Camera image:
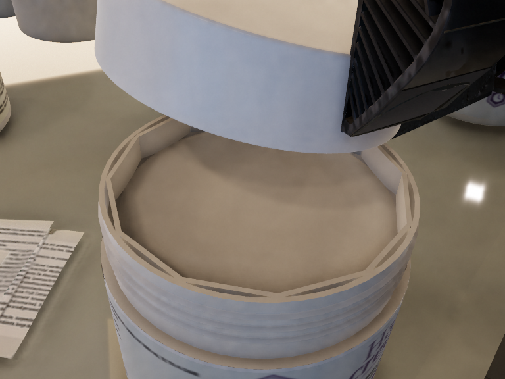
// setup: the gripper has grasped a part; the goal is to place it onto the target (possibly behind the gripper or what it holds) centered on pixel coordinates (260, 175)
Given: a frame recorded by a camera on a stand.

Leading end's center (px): (253, 72)
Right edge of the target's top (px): (417, 183)
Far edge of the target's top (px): (263, 98)
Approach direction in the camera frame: [-0.04, 0.77, 0.63]
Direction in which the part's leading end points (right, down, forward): [-0.24, 0.81, 0.54]
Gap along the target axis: 17.5 mm
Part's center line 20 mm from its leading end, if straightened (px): (256, 12)
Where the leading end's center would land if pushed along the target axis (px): (251, 118)
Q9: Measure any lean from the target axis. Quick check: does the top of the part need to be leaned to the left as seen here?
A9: Yes.
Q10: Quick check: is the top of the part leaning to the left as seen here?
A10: No.
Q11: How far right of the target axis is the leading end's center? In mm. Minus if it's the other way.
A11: -3.8
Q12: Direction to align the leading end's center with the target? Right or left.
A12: Right
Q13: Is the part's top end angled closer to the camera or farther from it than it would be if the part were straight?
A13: It's angled farther from the camera.
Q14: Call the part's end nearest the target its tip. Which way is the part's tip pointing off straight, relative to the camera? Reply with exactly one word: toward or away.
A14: toward
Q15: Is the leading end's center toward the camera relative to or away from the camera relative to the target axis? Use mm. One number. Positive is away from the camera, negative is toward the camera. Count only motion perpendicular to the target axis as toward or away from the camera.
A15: 32.8
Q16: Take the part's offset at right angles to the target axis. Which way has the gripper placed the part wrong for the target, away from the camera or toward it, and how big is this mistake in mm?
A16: Away from the camera, 32.8 mm.
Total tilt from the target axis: 13°
